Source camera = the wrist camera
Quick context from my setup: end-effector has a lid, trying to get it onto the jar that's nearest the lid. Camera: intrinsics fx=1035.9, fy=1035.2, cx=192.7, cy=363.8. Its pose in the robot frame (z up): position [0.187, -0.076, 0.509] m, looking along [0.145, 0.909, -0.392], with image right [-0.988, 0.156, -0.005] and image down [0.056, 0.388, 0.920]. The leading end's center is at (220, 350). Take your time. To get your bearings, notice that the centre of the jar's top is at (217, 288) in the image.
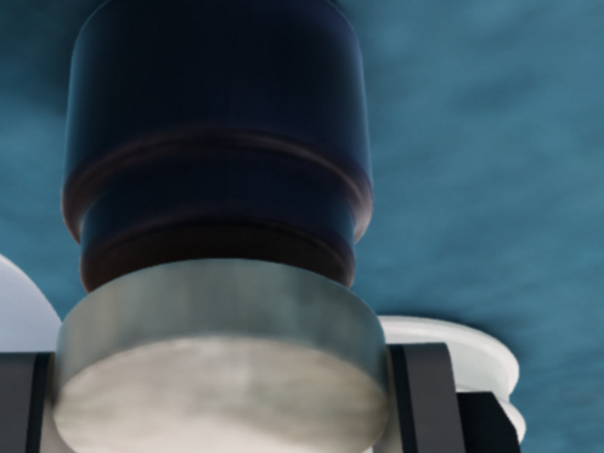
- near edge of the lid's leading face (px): (219, 254)
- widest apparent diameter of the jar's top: 273 px
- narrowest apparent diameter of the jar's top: 126 px
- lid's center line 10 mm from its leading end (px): (220, 423)
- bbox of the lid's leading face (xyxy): [56, 255, 385, 422]
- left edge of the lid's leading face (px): (57, 351)
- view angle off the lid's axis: 60°
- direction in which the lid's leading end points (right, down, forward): [0.00, -0.87, 0.50]
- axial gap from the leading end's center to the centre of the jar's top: 8.3 mm
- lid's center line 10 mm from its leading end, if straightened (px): (220, 427)
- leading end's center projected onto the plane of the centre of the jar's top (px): (219, 290)
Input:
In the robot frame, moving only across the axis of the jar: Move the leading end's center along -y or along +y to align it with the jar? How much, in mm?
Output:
0.5 mm -y
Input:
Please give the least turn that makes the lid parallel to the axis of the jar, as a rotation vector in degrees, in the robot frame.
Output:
[-7, 1, 0]
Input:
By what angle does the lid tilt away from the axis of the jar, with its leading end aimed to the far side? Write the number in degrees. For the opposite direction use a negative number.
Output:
7
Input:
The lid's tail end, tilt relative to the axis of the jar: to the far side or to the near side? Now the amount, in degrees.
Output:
7° to the near side
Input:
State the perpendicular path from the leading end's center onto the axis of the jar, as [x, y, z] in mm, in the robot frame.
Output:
[0.3, -0.5, 0.0]
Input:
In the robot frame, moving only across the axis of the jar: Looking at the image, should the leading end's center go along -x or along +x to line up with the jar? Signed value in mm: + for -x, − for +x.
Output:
-0.3
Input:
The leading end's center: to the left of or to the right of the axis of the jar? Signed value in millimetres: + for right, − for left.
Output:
0.3
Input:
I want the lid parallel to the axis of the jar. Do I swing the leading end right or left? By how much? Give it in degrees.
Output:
0°
